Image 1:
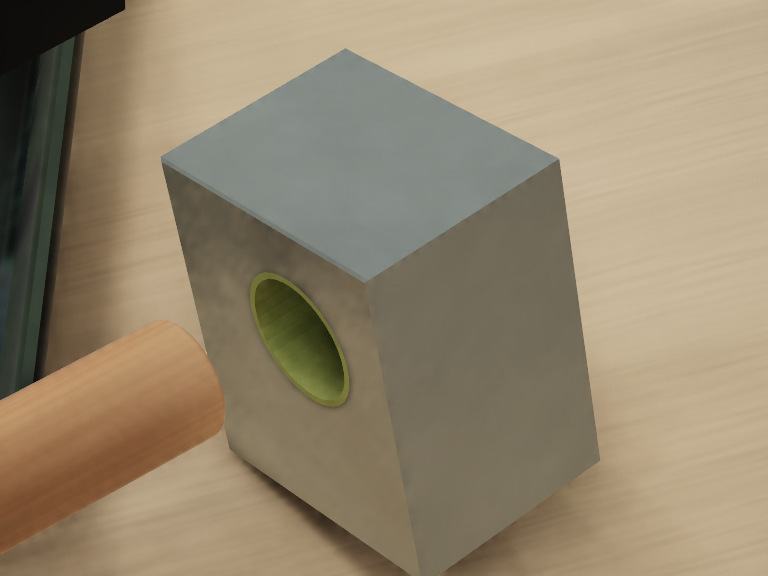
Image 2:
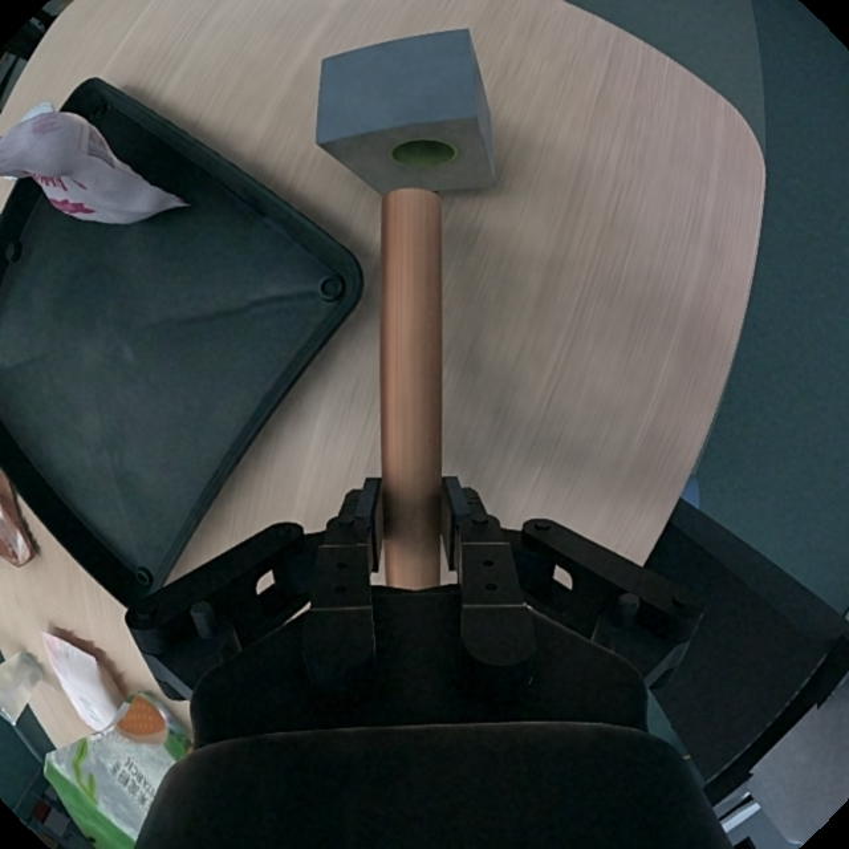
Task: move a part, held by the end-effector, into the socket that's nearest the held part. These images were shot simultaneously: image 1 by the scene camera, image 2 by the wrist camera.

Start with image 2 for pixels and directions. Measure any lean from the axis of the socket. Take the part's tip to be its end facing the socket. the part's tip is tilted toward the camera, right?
no
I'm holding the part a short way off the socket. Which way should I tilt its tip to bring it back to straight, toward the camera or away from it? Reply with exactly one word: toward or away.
toward
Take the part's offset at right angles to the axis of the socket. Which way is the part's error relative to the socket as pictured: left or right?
Left
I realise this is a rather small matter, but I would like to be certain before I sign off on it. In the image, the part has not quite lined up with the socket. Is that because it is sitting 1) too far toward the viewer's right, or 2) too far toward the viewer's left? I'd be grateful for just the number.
2
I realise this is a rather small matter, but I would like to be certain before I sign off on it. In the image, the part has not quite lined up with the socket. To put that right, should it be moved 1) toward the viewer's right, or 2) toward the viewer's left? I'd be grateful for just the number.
1
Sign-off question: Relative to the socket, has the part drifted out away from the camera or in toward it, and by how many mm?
In toward the camera, 2 mm
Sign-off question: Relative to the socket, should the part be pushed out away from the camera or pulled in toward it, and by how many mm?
Out away from the camera, 2 mm
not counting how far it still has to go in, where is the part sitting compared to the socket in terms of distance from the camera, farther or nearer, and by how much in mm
nearer, 2 mm
